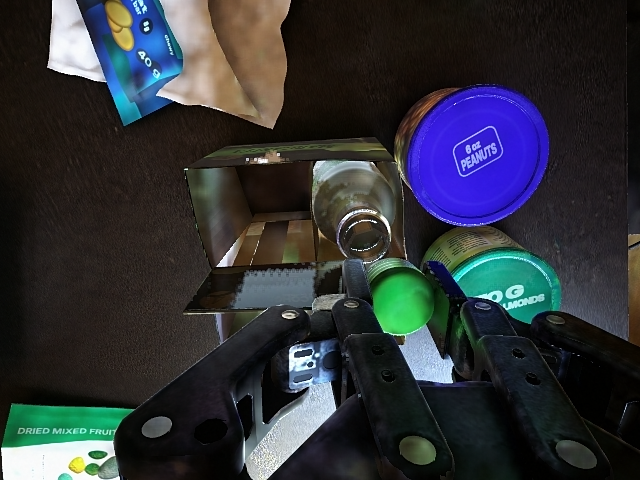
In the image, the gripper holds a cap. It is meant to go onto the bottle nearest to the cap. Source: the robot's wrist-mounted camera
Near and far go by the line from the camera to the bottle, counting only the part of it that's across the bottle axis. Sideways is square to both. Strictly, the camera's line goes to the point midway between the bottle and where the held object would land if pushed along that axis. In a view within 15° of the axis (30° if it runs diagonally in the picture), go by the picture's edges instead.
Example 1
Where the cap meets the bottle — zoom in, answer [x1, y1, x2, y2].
[310, 180, 460, 330]
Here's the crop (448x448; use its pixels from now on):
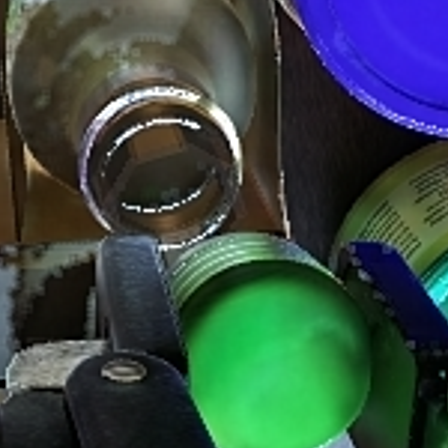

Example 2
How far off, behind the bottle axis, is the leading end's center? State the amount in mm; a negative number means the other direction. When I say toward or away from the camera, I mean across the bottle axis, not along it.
12.2

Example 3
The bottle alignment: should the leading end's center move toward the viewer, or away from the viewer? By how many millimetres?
12.2 mm toward

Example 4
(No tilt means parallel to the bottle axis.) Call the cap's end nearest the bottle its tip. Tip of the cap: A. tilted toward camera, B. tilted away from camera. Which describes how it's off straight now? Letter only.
B

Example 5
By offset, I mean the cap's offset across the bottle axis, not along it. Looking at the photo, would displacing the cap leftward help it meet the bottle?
Yes

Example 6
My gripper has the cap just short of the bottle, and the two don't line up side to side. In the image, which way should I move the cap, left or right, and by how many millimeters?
Left, 3.3 mm

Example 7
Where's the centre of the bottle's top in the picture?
[175, 210]

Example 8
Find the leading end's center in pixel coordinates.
[243, 327]

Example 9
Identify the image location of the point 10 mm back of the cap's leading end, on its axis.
[257, 346]

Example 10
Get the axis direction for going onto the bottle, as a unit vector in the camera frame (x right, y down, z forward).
[-0.02, -0.34, 0.94]

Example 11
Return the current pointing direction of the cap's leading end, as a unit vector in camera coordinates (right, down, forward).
[-0.01, -0.13, 0.99]

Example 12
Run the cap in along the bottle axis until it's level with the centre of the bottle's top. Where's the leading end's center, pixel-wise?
[223, 276]

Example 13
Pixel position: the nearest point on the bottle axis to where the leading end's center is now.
[190, 256]
